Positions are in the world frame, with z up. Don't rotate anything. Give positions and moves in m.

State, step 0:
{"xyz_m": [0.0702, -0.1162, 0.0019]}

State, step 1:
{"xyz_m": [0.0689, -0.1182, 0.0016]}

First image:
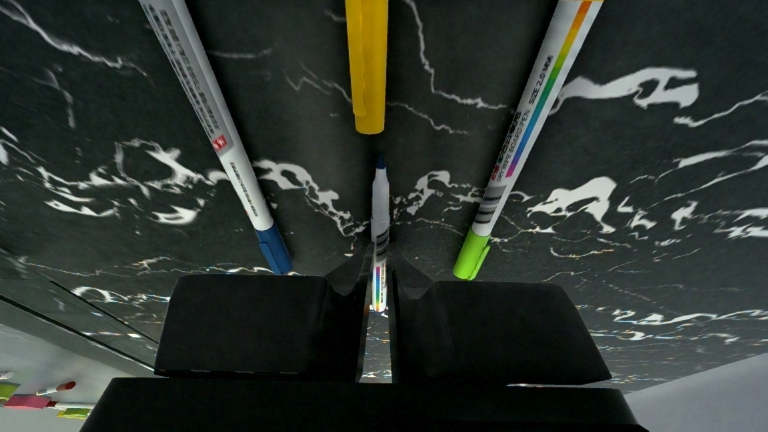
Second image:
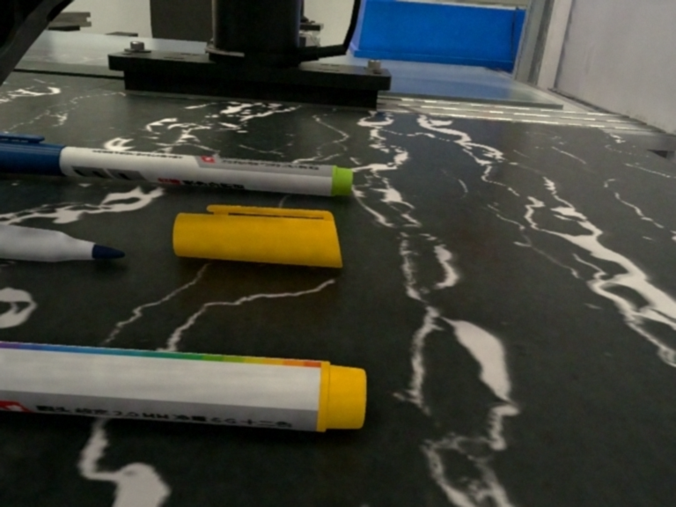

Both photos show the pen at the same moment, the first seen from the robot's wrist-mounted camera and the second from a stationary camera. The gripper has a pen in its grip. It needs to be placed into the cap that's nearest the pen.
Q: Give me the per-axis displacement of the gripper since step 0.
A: [-0.0013, -0.0020, -0.0003]

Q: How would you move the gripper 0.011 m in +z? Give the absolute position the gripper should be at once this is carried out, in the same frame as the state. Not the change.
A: [0.0689, -0.1182, 0.0126]
